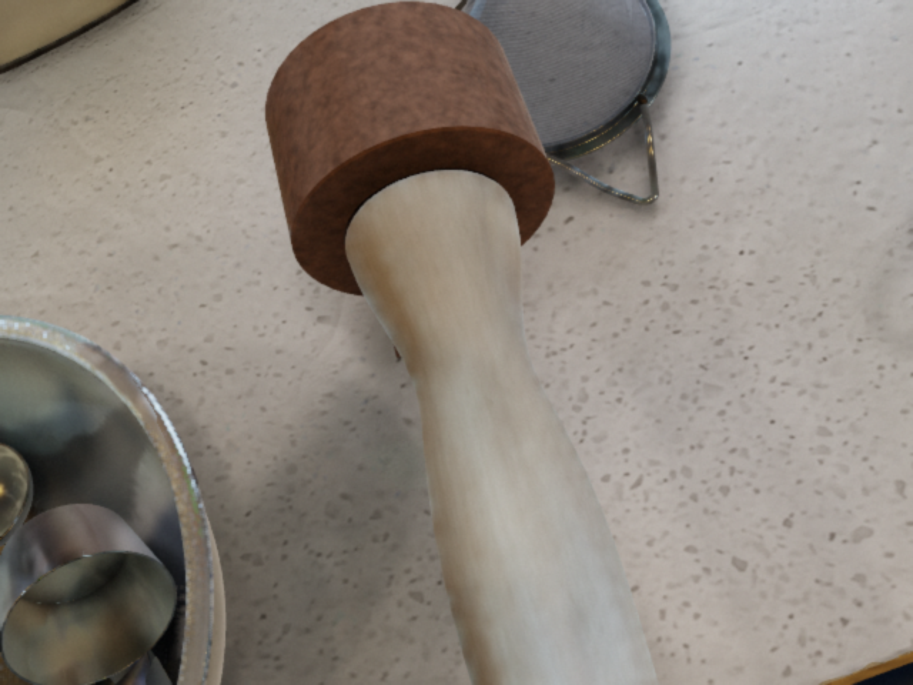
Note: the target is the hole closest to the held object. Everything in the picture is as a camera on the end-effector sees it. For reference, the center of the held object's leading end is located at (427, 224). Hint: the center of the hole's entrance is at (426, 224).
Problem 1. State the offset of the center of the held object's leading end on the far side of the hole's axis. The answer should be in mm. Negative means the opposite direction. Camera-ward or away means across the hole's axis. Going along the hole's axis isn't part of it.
-9.9
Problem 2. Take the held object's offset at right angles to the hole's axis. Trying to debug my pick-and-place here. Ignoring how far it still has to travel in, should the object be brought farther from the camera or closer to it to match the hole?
Farther
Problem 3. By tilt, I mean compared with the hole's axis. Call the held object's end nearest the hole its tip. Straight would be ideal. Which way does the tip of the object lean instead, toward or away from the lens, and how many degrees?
Away from the lens, 4°
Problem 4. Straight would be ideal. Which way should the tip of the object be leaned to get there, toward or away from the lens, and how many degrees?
Toward the lens, 4°
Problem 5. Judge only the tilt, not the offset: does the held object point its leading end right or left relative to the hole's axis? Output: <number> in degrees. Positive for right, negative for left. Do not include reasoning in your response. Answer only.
0
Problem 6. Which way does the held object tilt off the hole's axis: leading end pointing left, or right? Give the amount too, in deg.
0°
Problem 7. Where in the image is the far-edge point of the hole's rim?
(439, 267)
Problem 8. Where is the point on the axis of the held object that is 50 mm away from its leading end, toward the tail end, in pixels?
(475, 386)
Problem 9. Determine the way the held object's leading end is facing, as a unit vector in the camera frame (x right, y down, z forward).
[-0.24, -0.83, 0.50]
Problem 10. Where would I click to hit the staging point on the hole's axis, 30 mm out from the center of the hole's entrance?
(454, 315)
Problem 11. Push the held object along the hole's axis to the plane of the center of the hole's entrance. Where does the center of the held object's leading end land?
(421, 204)
